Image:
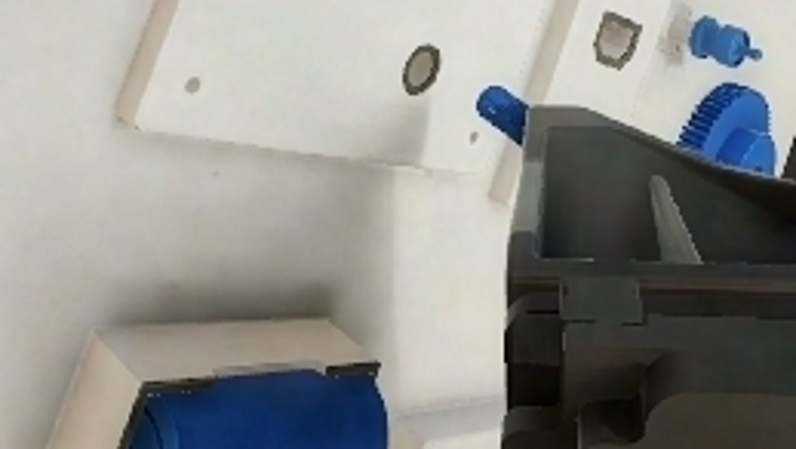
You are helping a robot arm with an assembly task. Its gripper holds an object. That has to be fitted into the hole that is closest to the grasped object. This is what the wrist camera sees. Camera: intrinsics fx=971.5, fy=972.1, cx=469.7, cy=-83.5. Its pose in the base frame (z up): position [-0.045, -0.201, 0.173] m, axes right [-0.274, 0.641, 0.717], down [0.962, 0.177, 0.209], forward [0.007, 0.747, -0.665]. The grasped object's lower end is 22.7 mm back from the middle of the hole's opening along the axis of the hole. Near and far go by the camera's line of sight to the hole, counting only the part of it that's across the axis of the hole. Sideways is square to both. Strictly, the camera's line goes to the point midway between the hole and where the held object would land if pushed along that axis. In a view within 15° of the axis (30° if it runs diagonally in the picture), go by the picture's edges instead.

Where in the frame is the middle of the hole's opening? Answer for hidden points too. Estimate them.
(422, 69)

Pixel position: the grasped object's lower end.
(490, 101)

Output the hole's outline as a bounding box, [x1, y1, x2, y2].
[408, 52, 435, 87]

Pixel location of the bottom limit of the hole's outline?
(414, 86)

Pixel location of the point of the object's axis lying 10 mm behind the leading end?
(517, 120)

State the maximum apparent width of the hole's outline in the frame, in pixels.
37

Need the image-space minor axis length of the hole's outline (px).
24

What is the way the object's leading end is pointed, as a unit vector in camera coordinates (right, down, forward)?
[-0.56, -0.27, 0.79]

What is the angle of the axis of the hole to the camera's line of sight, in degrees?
49

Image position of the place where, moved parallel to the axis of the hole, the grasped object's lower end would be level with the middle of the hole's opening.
(422, 69)

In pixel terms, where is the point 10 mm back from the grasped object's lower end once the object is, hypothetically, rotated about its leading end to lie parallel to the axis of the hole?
(524, 116)

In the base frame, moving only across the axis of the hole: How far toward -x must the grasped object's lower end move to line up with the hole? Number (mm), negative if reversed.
0

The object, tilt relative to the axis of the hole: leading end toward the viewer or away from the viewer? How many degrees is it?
9 degrees away

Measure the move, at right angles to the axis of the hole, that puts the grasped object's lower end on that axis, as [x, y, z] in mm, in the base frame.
[0.0, -0.1, 0.0]

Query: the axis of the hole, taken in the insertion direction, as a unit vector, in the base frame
[0.00, 0.00, -1.00]

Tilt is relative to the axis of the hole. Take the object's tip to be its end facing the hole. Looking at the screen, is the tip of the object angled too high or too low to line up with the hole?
Too high

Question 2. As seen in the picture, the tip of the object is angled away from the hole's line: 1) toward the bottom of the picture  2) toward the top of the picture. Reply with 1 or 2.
2

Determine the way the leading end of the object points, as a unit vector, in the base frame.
[-0.10, 0.18, -0.98]
